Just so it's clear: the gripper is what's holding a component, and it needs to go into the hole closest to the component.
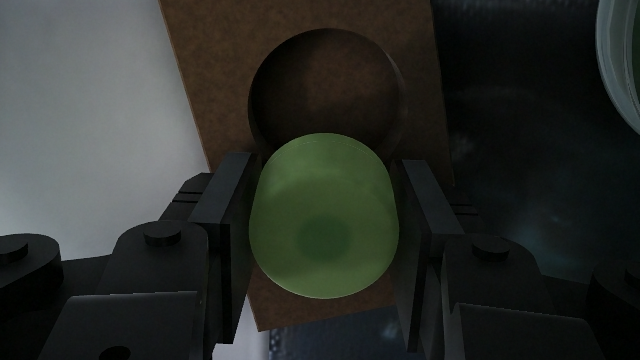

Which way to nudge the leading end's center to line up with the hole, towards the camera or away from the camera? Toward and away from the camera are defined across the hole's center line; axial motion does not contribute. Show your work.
Leading end at (324, 196), hole at (328, 111)
Gap along the axis ≈ 5.6 mm
Pushed straight in, it lands at (323, 186)
Its miss has a component of 73.7 px away from the camera
Scale that way ≈ 4.33 px/mm
Offset = 73.7 / 4.33 = 17.0 mm
Final answer: Towards
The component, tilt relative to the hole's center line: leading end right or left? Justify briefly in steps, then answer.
Leading end at (324, 196)
10 mm back along its center line: (324, 218)
If it were straight, that would be at (327, 215)
The difference has a component of 3.6 px left
At about 5.02 px/mm, that's 3.6 / 5.02 = 0.7 mm
Its rear end leans asin(0.7 / 10) = 4° that way, so its leading end points right
Final answer: Right
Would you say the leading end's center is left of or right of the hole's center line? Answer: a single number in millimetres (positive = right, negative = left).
-3.9
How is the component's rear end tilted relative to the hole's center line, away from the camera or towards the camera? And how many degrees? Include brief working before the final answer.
If it were straight, the component would be seen about 23° from end-on
It's seen about 26° from end-on
Its rear end leans 26 - 23 = 3° away from the camera, so its leading end points towards the camera
Final answer: Away, 3°
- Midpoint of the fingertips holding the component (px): (324, 210)
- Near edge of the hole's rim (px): (314, 29)
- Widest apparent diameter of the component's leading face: 135 px
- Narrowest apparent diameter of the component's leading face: 120 px
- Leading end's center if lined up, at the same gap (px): (329, 117)
